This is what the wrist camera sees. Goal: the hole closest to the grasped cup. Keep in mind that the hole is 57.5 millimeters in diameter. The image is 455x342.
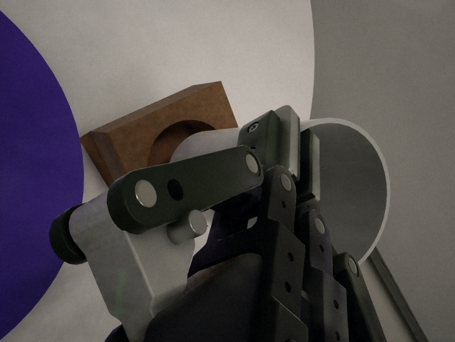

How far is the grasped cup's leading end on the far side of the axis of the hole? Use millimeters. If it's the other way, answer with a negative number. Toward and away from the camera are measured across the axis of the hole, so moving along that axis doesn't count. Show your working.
Leading end at [208, 174], hole at [190, 165]
Gap along the axis ≈ 20.2 mm
Pushed straight in, it lands at [195, 171]
Its miss has a component of 5.2 px away from the camera
Scale that way ≈ 1.44 px/mm
Offset = 5.2 / 1.44 = 3.6 mm
Answer: 3.6
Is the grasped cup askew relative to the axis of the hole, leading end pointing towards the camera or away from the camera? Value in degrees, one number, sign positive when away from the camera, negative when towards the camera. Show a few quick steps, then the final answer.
If it were straight, the grasped cup would be seen about 26° from end-on
It's seen about 26° from end-on
Its rear end leans 26 - 26 = 0°
Answer: 0
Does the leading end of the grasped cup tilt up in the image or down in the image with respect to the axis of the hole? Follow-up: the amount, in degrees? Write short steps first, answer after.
Leading end at [208, 174]
50 mm back along its center line: [250, 184]
If it were straight, that would be at [250, 184]
The difference has a component of 0.1 px up in the image
At about 1.97 px/mm, that's 0.1 / 1.97 = 0.1 mm
Its rear end leans asin(0.1 / 50) = 0° that way
Answer: 0°
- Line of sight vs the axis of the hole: 24°
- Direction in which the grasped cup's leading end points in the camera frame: [-0.46, -0.09, 0.89]
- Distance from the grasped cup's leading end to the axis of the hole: 4.7 mm
